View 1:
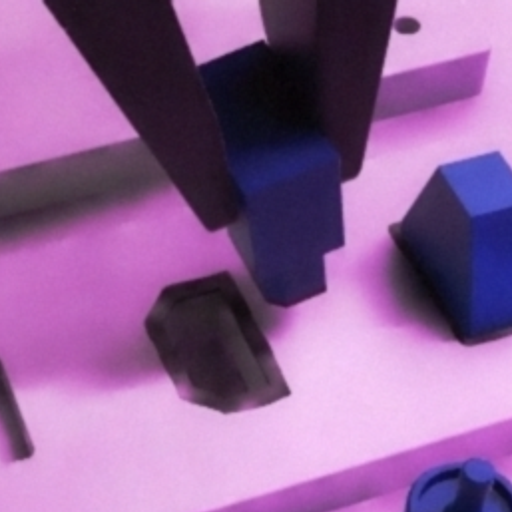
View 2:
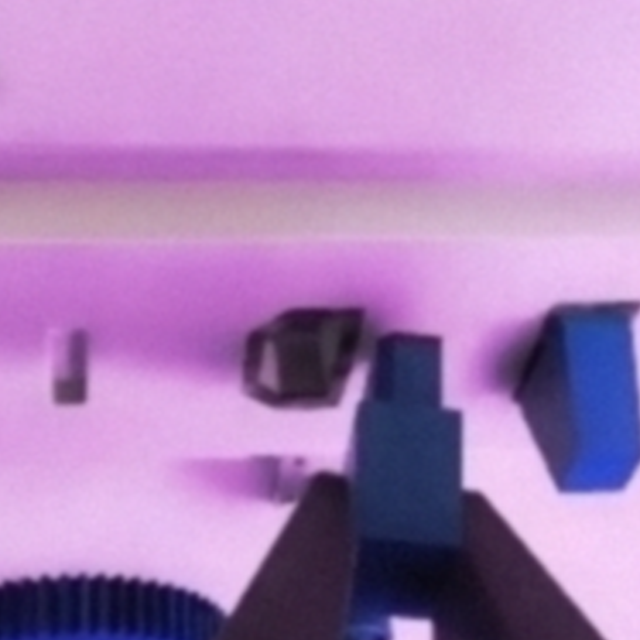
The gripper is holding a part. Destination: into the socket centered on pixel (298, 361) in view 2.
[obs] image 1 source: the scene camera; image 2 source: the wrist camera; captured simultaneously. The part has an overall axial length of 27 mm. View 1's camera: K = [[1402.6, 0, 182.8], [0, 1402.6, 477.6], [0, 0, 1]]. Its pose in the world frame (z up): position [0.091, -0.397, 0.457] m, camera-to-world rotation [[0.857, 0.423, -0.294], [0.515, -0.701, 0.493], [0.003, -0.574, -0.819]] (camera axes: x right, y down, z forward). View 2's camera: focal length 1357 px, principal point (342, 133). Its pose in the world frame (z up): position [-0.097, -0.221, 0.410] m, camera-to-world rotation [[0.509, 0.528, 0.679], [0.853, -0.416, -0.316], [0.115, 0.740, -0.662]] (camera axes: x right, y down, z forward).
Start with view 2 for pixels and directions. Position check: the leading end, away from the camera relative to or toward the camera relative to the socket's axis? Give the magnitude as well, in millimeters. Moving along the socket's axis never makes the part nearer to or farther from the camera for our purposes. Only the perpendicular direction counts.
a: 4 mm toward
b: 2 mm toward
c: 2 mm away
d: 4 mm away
a

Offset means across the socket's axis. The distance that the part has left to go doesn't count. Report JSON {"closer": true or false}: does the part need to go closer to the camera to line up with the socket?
{"closer": false}

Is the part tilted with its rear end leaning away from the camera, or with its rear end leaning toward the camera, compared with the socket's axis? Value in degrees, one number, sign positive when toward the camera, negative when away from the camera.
-0.6

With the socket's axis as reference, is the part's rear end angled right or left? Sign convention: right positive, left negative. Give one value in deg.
-10.1

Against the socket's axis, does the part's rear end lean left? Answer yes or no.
Yes
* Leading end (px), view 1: (273, 257)
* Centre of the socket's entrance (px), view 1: (210, 344)
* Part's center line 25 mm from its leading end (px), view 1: (255, 124)
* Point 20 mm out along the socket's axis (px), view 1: (214, 235)
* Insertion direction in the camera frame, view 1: [0.00, 0.57, 0.82]
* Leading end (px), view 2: (400, 368)
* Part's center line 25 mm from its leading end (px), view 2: (393, 565)
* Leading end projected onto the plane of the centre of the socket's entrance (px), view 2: (394, 330)
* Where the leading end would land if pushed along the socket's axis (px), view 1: (271, 287)

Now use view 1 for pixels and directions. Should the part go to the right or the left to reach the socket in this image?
The left

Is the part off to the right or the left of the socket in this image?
The right
